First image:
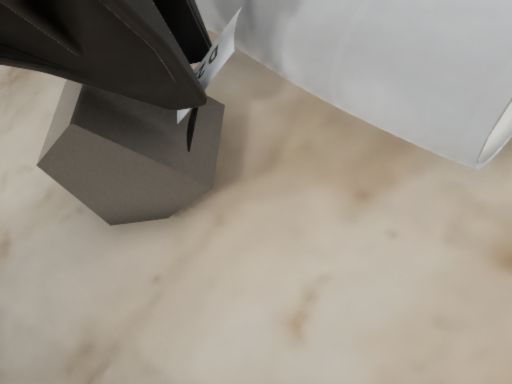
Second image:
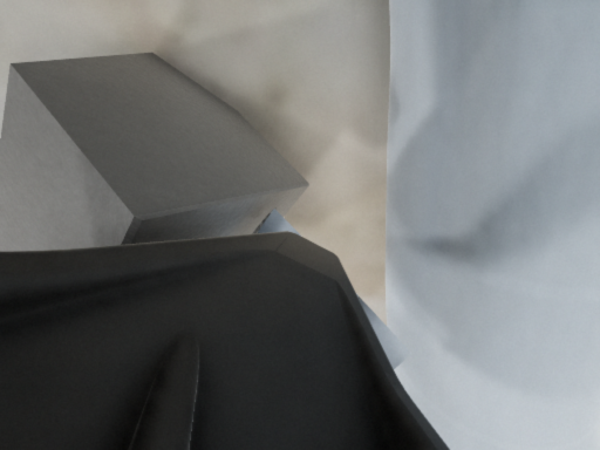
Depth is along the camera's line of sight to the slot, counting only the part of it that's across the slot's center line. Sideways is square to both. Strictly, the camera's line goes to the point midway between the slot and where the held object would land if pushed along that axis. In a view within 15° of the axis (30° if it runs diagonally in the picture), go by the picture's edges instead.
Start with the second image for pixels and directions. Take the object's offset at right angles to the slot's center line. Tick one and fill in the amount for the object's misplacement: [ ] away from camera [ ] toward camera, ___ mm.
Toward camera, 8 mm
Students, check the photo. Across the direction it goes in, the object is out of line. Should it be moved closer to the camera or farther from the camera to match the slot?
Farther
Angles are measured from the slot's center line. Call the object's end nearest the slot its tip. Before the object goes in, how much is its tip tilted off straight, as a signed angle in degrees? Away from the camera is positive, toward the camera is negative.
+6°
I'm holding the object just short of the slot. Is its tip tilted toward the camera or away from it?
Away from the camera.
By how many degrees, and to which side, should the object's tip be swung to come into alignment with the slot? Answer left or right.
3 degrees, left
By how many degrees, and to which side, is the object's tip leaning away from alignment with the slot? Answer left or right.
3 degrees, right
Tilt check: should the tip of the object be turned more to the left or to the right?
left
